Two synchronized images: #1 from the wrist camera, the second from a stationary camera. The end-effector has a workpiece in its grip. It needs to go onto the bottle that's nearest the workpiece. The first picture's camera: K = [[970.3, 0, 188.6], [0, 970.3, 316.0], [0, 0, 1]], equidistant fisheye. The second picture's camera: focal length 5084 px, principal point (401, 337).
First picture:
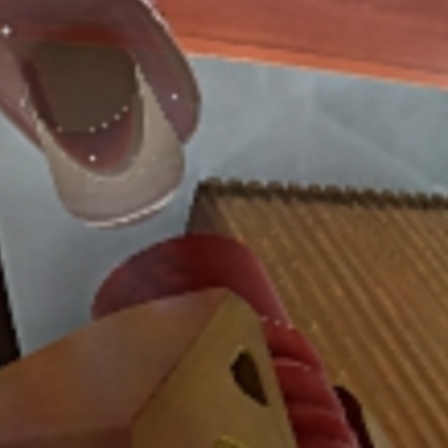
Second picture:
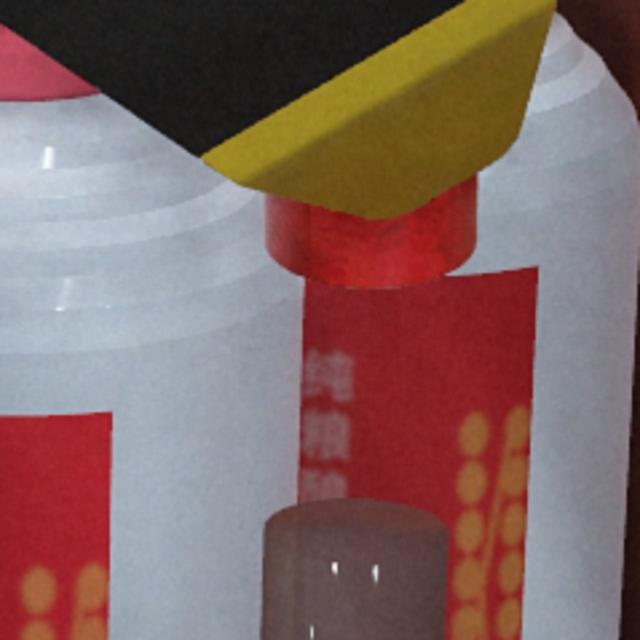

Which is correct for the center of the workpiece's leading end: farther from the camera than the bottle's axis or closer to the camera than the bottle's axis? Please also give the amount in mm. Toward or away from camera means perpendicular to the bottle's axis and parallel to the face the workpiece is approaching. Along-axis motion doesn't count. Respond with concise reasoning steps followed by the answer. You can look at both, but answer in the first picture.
The first picture: leading end at (177, 299), bottle at (120, 173)
The second picture: leading end at (370, 245), bottle at (356, 531)
Let g be the gap along the axis, d the offset away from the first picture's camera, and s the offset to the right in the first picture
s ≈ 0.3 mm
In the first picture it looks 15.6 mm out along the axis: 0.54 g + 0.84 d = 15.6
In the second picture it looks 27.8 mm out along the axis: 0.93 g - 0.36 d - 0.04 s = 27.8
Solving: g = 29.7 mm, d = -0.5 mm
Answer: Closer, 0.5 mm

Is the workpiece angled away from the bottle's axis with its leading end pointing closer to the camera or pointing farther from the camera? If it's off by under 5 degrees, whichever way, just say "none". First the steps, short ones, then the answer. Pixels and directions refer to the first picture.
If it were straight, the workpiece would be seen about 41° from end-on
It's seen about 49° from end-on
Its rear end leans 49 - 41 = 8° farther from the camera, so its leading end points closer to the camera
Answer: Closer

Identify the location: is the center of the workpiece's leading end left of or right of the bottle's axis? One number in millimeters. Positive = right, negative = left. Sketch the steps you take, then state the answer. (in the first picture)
Leading end at (177, 299), bottle at (120, 173)
Gap along the axis ≈ 29.6 mm
Pushed straight on, it lands at (122, 170)
Its miss has a component of 2.5 px right
Scale that way ≈ 7.28 px/mm
Offset = 2.5 / 7.28 = 0.3 mm
Answer: 0.3
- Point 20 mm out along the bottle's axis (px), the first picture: (155, 255)
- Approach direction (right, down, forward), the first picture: [-0.27, -0.61, 0.74]
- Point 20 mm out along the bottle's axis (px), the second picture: (363, 340)
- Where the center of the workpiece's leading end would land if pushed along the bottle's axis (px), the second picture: (360, 529)

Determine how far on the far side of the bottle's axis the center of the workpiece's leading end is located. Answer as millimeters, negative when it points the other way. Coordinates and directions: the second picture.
0.3
